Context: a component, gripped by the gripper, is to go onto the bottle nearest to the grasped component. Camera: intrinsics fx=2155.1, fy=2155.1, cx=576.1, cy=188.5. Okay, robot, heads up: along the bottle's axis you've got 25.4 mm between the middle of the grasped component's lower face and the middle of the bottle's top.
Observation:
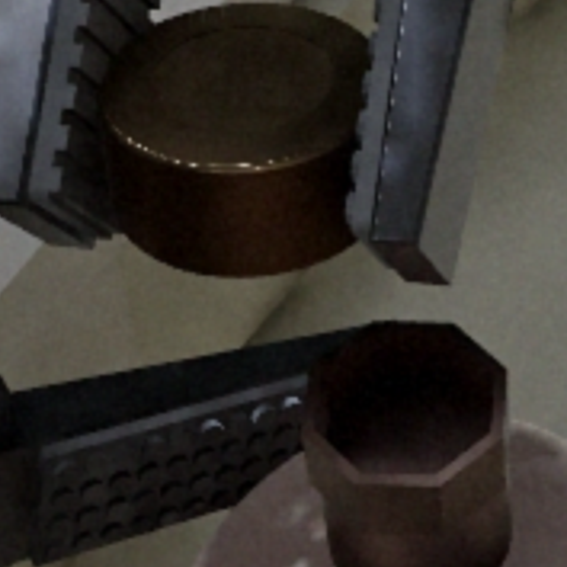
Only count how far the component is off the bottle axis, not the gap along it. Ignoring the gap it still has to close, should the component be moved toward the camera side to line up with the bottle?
Yes
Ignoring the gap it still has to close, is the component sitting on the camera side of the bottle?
No
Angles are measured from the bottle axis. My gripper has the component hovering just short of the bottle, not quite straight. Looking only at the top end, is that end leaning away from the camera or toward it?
Away from the camera.
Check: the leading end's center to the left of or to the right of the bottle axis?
Left
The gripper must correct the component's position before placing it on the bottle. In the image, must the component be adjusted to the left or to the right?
To the right
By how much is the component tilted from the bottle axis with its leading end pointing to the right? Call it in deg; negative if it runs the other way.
-3
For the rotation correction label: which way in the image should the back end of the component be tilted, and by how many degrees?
Left, 3°
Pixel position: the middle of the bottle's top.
(404, 400)
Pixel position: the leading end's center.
(253, 191)
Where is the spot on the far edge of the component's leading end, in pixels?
(243, 109)
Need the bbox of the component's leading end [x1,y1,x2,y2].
[111, 109, 393, 281]
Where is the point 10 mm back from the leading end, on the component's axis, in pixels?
(245, 114)
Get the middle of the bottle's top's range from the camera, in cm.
24.1 cm
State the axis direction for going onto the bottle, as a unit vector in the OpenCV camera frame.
[0.01, 0.67, 0.75]
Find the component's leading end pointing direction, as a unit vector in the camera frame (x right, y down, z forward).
[-0.02, 0.78, 0.62]
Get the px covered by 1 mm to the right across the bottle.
9.1
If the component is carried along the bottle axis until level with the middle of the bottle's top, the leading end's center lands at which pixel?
(279, 340)
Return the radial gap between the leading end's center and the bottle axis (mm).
16.9
